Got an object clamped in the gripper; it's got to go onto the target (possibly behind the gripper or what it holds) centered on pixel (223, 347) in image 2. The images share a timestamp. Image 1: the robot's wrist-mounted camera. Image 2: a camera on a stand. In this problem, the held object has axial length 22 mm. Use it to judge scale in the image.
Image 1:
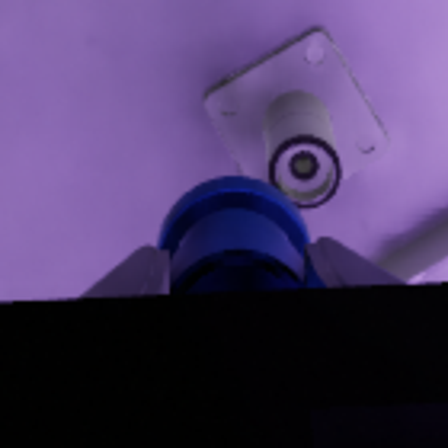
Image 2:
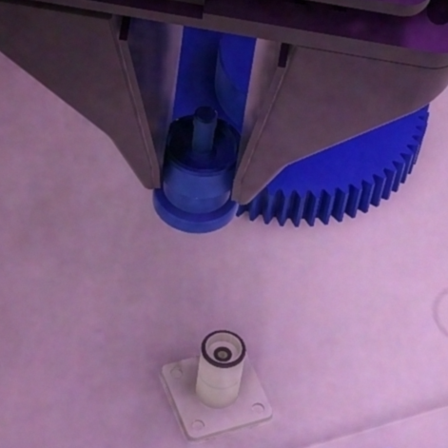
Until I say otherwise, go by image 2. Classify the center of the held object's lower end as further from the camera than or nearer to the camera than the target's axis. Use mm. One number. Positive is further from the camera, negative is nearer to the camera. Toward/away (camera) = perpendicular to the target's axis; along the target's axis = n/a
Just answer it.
7
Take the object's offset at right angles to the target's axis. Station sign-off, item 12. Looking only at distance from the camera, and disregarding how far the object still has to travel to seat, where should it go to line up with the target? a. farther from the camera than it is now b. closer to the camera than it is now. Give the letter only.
b
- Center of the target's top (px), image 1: (305, 173)
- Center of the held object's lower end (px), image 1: (233, 251)
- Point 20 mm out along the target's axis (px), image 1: (317, 252)
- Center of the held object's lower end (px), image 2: (195, 201)
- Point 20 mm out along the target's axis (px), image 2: (233, 284)
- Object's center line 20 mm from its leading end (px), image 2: (204, 123)
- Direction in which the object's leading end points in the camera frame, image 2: [-0.14, 0.58, 0.80]
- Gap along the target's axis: 33 mm
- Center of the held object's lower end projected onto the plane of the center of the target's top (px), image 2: (182, 313)
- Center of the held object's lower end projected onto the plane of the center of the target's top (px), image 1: (226, 120)
